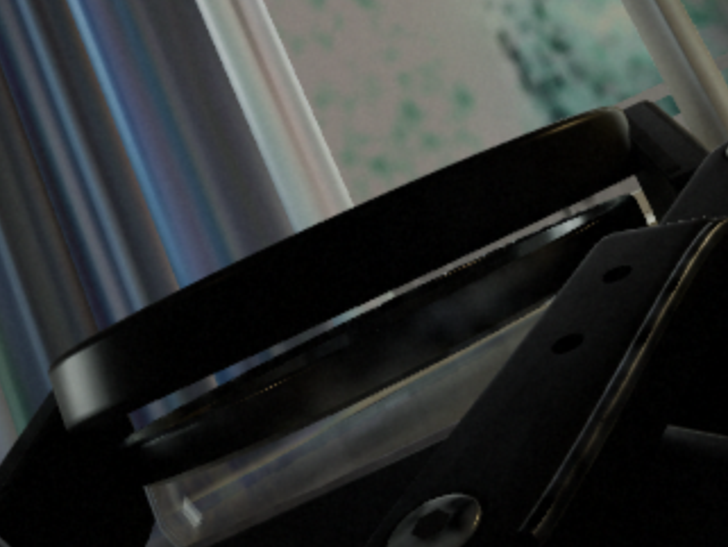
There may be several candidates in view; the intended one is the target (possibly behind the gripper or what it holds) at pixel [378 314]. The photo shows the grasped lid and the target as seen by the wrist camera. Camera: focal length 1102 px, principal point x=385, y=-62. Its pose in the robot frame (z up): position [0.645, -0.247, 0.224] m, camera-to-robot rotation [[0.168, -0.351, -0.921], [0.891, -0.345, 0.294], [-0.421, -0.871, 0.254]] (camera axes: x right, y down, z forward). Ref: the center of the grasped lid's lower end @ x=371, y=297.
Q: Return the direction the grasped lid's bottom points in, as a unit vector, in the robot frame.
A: [0.01, -0.02, -1.00]
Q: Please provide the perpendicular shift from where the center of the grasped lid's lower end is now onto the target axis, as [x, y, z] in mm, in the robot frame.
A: [-3.4, 0.6, 0.0]
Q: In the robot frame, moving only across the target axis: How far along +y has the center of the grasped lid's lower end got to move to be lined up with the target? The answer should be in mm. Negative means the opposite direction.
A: +0.6
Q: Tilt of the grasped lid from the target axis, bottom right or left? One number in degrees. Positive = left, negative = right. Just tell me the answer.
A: +1
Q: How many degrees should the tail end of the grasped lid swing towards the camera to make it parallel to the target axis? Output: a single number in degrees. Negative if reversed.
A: +1
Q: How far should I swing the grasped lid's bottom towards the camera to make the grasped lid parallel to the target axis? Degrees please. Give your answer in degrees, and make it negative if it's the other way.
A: -1
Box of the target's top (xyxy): [113, 192, 630, 448]
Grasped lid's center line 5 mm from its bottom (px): x=356, y=261
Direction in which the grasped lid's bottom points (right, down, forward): [0.41, 0.87, -0.27]
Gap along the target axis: 2.5 mm
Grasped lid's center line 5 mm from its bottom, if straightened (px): x=356, y=261
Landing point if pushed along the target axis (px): x=379, y=315
